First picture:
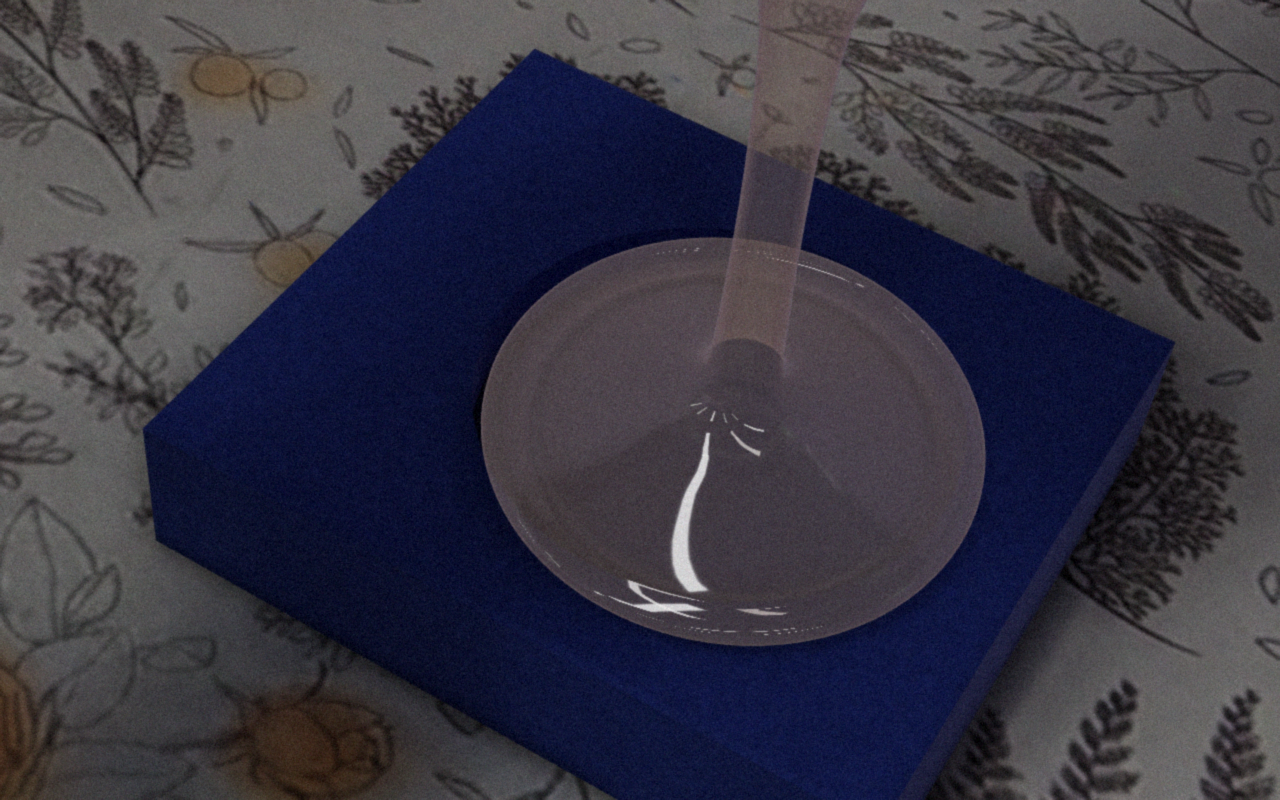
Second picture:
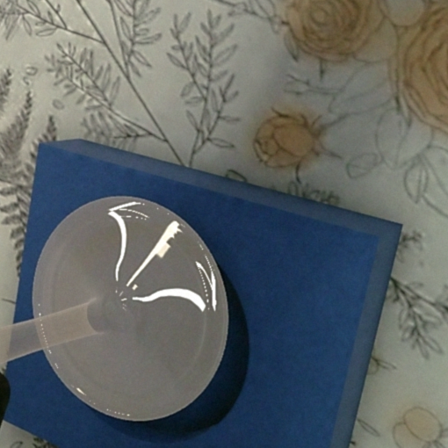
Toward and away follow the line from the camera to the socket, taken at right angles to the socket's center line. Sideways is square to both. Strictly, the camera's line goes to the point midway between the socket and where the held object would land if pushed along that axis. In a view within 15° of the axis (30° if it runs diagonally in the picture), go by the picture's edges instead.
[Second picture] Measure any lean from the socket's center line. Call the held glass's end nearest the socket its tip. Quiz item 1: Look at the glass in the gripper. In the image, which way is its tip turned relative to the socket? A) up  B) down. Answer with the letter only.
B

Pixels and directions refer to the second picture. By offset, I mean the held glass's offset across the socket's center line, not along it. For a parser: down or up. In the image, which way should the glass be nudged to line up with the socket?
down
